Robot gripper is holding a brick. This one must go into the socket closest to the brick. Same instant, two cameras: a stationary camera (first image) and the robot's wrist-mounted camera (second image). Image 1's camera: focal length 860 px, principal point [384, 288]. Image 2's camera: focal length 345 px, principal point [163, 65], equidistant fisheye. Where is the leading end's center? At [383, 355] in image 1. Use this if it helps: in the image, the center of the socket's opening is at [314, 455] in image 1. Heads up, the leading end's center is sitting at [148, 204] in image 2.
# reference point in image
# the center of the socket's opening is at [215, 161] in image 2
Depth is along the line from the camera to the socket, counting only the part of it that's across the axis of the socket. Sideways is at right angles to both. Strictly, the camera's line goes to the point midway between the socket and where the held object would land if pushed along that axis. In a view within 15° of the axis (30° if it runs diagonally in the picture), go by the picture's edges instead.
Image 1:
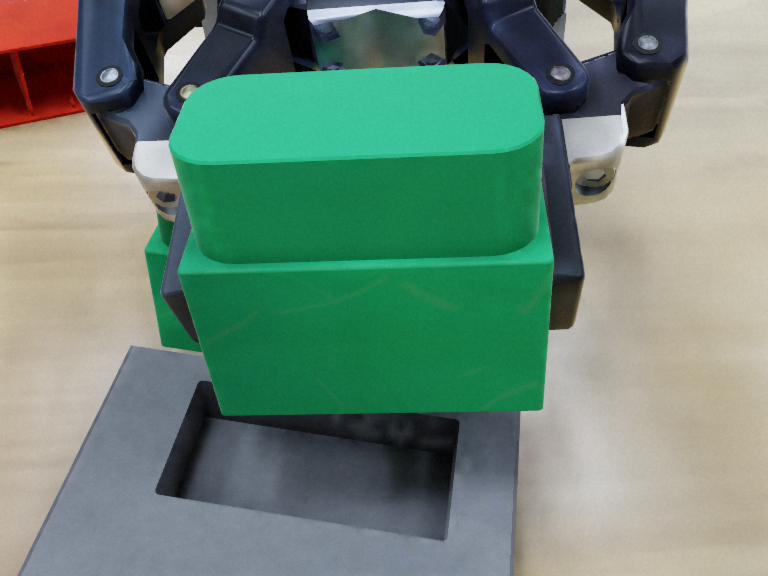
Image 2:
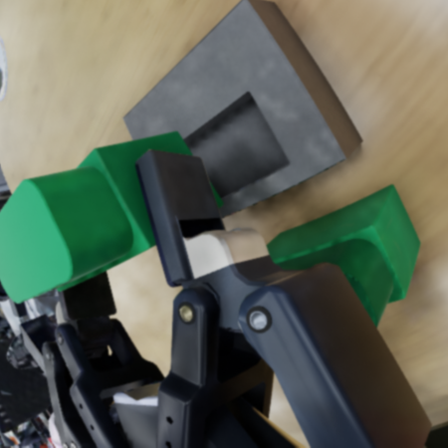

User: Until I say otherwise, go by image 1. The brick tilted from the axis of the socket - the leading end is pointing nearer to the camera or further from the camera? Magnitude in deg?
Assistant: 2 deg nearer

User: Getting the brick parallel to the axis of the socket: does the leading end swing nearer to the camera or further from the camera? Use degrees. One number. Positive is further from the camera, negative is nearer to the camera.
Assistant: 2

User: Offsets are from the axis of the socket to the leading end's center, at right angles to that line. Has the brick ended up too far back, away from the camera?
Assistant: Yes

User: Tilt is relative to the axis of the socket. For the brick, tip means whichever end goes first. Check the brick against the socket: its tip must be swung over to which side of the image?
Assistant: Left

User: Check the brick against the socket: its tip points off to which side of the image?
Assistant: Right

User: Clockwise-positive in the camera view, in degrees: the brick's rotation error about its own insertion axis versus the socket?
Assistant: -6°

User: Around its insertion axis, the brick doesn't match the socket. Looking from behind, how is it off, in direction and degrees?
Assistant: Counter-clockwise by 6°

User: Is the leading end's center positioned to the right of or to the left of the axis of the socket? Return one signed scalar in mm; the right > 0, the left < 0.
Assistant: 14.1

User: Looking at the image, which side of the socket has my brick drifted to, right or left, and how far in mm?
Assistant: Right, 14.1 mm
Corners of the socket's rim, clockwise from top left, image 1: [199, 379], [460, 419], [447, 541], [153, 493]
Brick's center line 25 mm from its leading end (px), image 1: [372, 264]
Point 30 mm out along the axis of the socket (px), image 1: [314, 369]
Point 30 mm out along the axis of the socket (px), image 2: [166, 181]
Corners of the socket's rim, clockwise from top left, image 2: [158, 156], [248, 90], [290, 164], [187, 214]
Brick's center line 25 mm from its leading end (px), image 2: [101, 223]
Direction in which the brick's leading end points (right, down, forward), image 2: [0.63, 0.01, 0.78]
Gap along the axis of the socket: 32.1 mm
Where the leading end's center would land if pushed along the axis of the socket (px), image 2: [200, 181]
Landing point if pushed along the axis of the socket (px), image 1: [375, 447]
